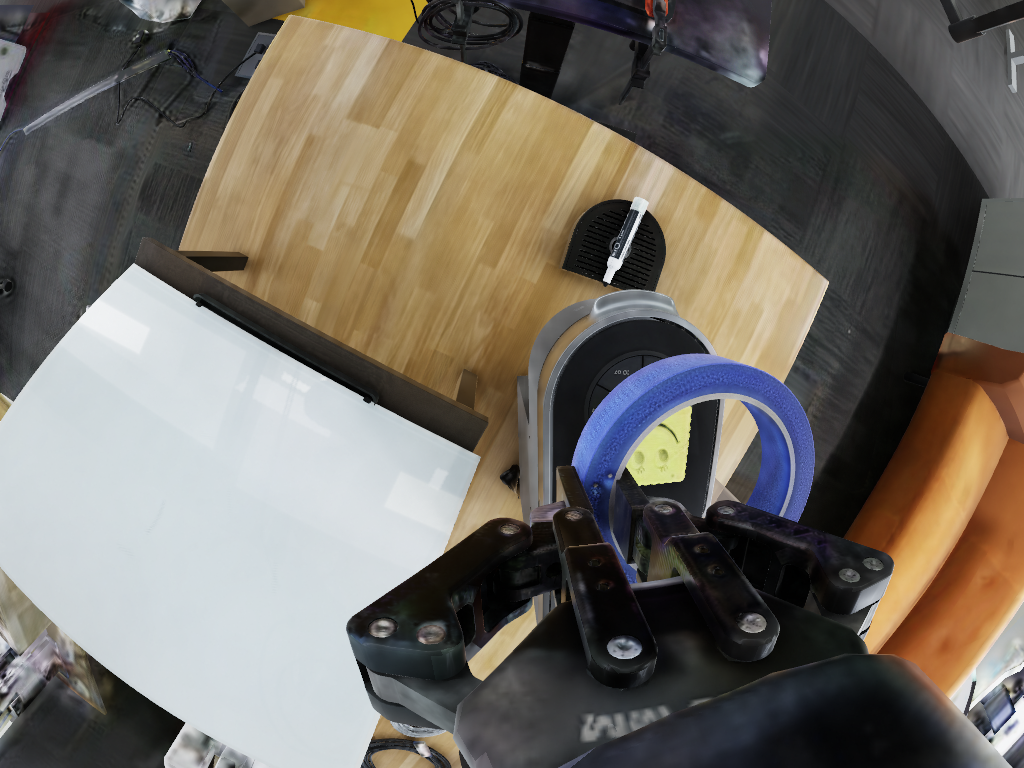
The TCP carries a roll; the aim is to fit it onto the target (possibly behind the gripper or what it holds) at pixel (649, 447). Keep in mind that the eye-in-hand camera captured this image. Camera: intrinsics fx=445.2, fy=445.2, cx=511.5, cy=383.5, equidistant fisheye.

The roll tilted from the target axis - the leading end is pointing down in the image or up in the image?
Down
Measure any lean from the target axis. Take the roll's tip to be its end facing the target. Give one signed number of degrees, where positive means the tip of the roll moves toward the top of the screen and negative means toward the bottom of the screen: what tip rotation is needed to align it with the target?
2.8
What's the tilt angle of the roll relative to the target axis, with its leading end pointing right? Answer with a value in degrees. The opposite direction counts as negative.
1.4
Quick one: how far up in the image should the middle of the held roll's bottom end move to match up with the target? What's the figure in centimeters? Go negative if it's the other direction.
-1.6
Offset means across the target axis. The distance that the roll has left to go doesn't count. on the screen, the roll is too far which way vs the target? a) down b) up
b
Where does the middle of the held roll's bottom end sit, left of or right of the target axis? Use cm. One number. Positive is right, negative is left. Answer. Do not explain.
-0.8
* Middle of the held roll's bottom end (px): (686, 473)
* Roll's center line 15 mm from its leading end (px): (700, 487)
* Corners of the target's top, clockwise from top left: (609, 408), (693, 404), (685, 482), (605, 489)
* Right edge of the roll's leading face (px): (782, 465)
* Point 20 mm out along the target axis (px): (661, 461)
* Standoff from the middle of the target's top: 6.9 cm
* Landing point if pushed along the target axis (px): (638, 421)
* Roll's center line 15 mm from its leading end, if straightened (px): (701, 489)
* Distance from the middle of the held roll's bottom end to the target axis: 1.8 cm
